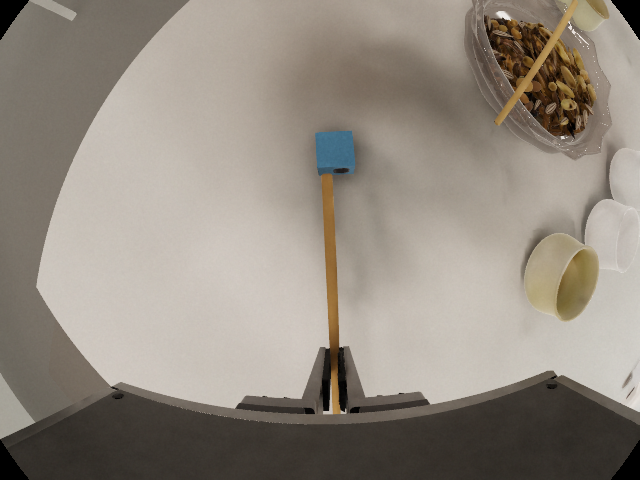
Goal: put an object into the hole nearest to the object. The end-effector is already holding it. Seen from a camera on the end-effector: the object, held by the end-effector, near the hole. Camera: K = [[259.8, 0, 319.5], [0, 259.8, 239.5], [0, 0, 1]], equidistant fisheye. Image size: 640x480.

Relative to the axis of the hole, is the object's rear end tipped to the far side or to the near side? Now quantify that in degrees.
3° to the far side
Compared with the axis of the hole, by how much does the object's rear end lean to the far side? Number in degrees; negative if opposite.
3
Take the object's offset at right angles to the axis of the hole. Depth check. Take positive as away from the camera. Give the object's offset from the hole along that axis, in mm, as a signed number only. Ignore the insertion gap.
-3.6
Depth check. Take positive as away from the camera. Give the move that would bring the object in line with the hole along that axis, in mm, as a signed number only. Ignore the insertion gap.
+3.6
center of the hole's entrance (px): (341, 170)
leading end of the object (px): (326, 174)
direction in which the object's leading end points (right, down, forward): [-0.05, -1.00, 0.00]
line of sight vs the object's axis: 76°
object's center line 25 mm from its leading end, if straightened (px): (328, 213)
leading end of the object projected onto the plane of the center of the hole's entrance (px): (326, 169)
